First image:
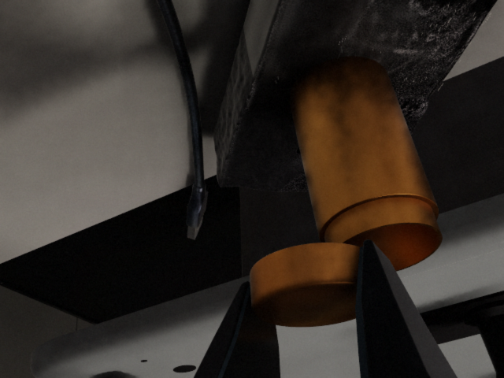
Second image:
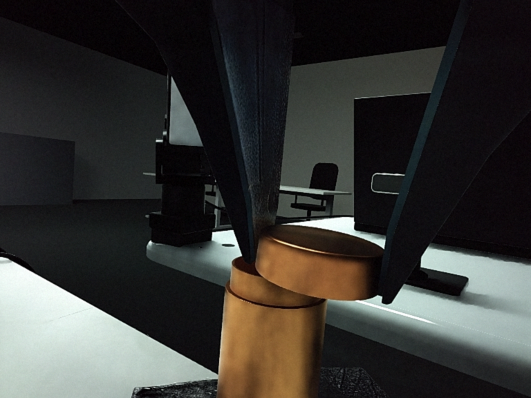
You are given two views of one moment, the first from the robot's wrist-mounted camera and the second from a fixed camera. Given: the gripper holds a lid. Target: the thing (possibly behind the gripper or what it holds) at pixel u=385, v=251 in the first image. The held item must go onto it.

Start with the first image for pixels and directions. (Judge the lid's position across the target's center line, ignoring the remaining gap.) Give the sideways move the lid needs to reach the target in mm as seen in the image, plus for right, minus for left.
+19.9 mm
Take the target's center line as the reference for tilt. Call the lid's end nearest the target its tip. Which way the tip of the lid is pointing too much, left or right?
It points too much to the right.
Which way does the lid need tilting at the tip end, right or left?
Left
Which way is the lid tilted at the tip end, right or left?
Right
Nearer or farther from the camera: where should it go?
farther
